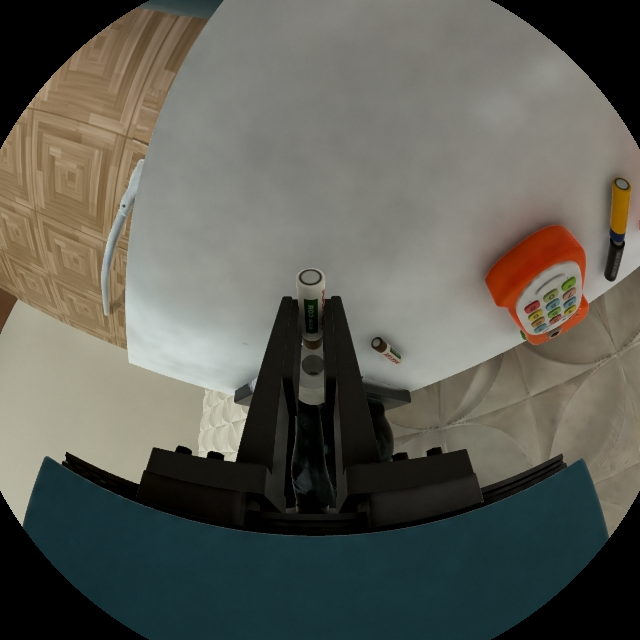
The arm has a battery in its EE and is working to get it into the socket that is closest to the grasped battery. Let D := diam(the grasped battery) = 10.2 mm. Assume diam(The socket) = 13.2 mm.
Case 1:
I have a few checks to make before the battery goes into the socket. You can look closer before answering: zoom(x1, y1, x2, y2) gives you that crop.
zoom(260, 280, 380, 400)
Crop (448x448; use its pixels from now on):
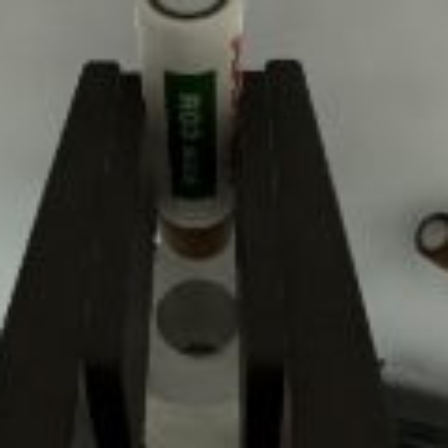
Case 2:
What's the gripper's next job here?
It's lined up and straight, so guide it straight in.
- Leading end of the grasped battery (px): (196,234)
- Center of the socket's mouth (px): (198,317)
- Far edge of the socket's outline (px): (197,278)
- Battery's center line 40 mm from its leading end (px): (189,21)
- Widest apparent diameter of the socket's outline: 86 px
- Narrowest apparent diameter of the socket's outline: 77 px
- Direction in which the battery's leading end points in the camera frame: [-0.01, 0.58, 0.81]
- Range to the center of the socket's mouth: 14.5 cm
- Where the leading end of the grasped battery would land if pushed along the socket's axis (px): (199,316)
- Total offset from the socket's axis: 0.2 mm
